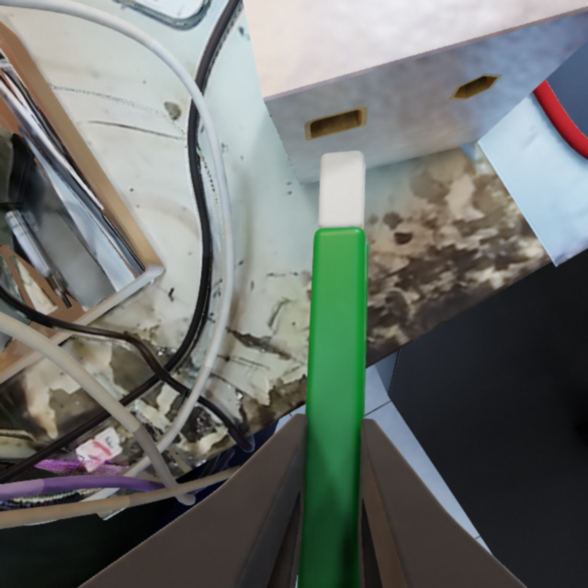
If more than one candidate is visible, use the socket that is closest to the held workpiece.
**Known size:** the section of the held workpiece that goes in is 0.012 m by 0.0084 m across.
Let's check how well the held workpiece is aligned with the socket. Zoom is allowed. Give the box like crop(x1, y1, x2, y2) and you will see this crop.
crop(220, 10, 520, 310)
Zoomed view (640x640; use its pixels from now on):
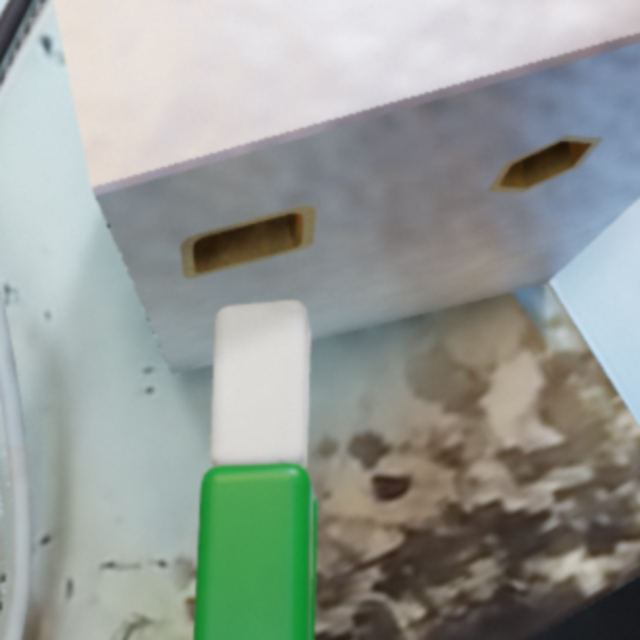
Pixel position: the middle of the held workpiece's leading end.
[263, 314]
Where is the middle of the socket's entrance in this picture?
[247, 243]
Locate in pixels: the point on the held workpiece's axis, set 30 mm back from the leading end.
[255, 593]
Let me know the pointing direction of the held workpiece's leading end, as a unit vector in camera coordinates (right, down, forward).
[0.04, -1.00, 0.06]
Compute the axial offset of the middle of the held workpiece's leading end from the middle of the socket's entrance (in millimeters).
10 mm
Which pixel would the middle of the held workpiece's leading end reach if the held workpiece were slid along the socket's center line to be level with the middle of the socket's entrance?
[246, 222]
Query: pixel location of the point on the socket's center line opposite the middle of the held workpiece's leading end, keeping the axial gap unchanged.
[263, 329]
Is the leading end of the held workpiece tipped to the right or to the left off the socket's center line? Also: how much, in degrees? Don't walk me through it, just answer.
Right, 12 degrees
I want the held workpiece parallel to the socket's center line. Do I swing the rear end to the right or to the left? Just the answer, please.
Right
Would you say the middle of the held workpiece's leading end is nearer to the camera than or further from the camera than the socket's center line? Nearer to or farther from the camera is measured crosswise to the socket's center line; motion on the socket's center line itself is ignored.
Nearer
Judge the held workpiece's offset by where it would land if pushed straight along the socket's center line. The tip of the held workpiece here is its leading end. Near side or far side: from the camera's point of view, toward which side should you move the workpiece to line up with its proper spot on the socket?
Far side
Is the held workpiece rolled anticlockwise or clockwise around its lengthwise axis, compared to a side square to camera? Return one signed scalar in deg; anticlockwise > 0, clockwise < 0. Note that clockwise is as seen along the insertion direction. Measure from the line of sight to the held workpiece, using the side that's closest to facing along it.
9
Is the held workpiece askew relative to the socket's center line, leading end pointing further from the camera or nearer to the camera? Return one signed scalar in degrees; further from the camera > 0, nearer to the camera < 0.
9
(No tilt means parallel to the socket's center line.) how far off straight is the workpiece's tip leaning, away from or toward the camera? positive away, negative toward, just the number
+9°
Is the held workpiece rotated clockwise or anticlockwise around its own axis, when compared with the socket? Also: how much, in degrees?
Anticlockwise, 8 degrees
